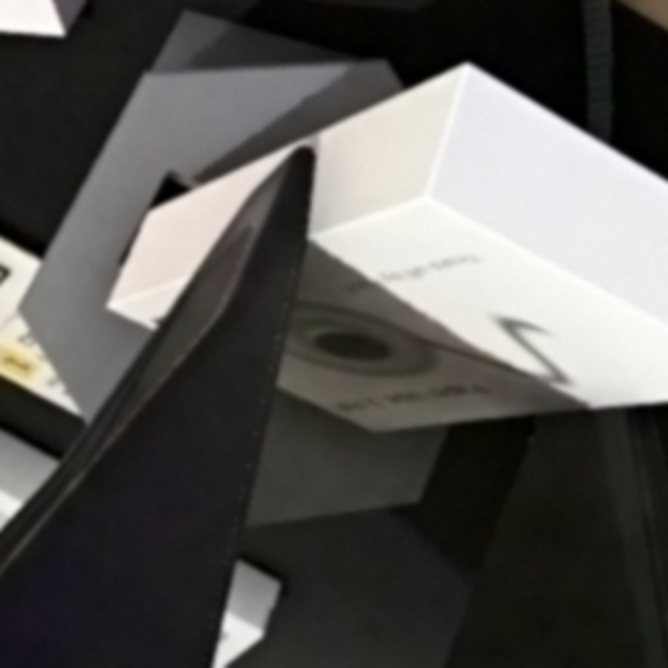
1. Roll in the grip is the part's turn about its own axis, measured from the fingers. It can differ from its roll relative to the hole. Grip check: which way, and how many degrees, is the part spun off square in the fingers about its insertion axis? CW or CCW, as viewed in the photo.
CCW 2°

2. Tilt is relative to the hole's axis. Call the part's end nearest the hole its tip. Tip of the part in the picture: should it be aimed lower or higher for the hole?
higher

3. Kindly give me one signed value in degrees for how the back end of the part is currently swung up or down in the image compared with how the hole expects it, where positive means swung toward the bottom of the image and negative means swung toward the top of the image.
-9°

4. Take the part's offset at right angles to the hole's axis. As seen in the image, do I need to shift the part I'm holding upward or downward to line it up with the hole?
upward

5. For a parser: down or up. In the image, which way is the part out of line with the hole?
down

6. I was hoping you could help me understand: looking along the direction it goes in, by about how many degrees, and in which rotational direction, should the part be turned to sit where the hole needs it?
2° clockwise

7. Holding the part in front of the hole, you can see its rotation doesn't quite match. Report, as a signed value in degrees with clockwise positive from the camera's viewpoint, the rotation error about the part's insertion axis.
-2 degrees

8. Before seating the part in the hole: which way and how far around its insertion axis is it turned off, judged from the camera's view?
counterclockwise 2°

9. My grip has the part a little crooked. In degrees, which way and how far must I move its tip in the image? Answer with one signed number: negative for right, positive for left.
-19°

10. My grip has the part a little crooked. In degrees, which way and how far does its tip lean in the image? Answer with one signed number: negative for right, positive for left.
19°

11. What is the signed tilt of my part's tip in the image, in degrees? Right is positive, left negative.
-19°

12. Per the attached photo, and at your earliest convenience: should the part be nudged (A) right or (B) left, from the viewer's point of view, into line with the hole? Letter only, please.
A

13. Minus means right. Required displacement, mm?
-3.6 mm
